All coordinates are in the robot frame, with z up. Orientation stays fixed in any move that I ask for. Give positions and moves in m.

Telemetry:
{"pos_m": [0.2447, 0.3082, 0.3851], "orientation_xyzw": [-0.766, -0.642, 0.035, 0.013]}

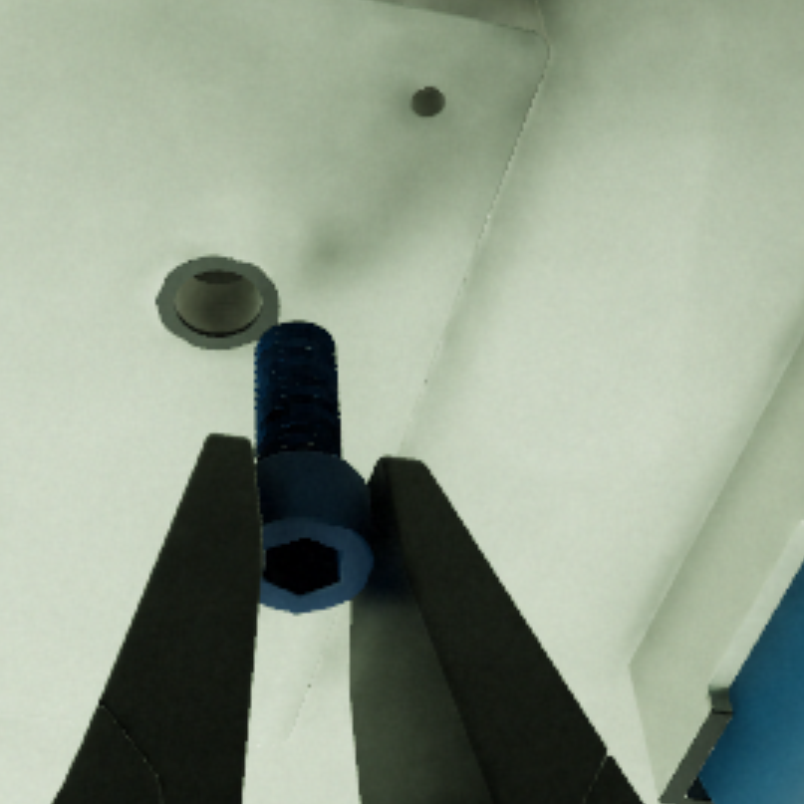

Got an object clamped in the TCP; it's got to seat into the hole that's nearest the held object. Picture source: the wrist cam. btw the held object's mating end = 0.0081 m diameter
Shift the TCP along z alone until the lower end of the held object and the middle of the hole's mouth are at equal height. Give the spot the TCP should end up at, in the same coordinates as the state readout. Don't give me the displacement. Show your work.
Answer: Now at [0.2447, 0.3082, 0.3851]
Move by [0.0000, 0.0000, -0.0081]
x: 0.2447 + 0.0000 = 0.2447
y: 0.3082 + 0.0000 = 0.3082
z: 0.3851 - 0.0081 = 0.3770
Answer: [0.2447, 0.3082, 0.3770]
